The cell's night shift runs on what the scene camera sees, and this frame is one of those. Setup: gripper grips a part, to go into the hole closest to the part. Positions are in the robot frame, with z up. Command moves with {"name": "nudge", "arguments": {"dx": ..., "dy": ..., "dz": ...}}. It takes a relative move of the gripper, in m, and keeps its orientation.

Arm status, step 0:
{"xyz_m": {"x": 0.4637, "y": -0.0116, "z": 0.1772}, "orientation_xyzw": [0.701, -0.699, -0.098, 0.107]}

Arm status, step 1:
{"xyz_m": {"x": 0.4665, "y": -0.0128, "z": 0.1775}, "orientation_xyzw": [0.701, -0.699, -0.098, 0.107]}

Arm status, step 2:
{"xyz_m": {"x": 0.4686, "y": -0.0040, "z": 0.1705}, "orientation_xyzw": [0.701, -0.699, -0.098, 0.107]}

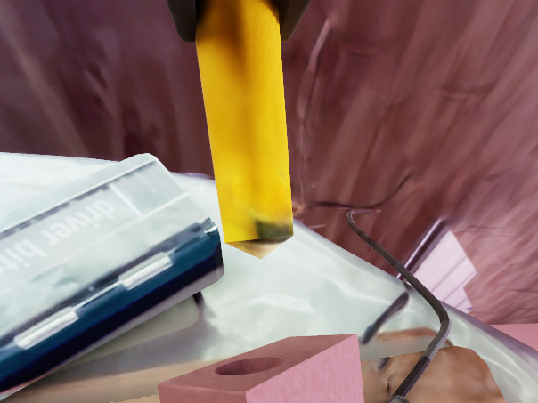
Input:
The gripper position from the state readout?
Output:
{"x": 0.4686, "y": -0.0040, "z": 0.1705}
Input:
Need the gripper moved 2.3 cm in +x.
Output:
{"name": "nudge", "arguments": {"dx": 0.0230, "dy": 0.0000, "dz": 0.0000}}
